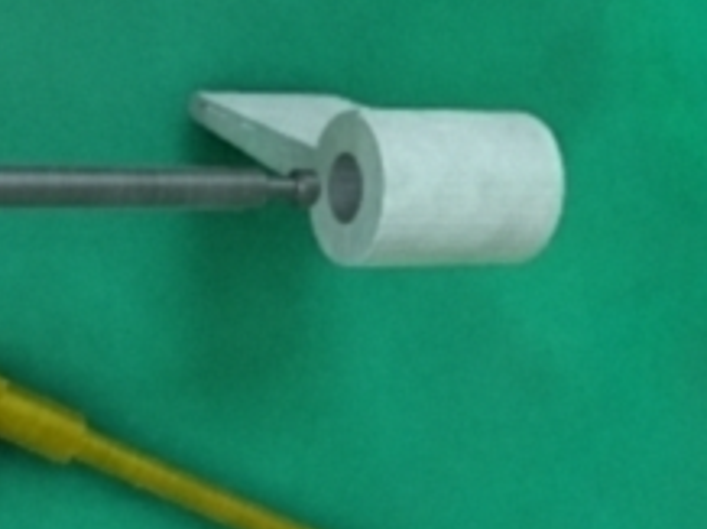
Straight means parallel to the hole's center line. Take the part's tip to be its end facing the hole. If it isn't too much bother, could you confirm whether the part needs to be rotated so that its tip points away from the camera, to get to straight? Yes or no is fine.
No
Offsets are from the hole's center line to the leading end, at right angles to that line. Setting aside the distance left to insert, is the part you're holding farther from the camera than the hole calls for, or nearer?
Nearer
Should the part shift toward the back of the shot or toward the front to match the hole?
Toward the back
